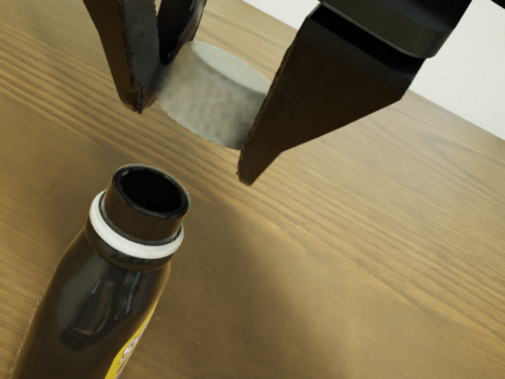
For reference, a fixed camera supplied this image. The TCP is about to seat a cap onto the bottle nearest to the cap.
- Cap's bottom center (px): (205, 119)
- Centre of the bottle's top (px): (152, 189)
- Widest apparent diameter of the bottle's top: 84 px
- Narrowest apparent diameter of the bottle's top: 49 px
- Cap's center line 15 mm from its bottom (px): (232, 71)
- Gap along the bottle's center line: 29.6 mm
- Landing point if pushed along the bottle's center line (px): (166, 199)
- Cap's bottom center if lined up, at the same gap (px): (189, 108)
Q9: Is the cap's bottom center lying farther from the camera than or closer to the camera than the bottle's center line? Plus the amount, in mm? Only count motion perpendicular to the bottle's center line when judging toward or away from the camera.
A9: Closer, 1.6 mm
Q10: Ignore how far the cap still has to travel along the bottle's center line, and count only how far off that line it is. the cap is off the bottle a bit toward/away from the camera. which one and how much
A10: toward, 1.6 mm
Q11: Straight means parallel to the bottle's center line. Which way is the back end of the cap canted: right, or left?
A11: It's canted right.
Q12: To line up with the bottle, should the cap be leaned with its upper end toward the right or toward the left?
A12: Its upper end should be leaned toward the left.
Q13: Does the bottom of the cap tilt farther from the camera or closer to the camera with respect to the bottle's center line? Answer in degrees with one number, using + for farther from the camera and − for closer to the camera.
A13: -10
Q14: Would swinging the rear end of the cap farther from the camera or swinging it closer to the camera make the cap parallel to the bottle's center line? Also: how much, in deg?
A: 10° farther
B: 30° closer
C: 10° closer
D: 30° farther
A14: C
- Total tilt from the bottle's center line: 11°
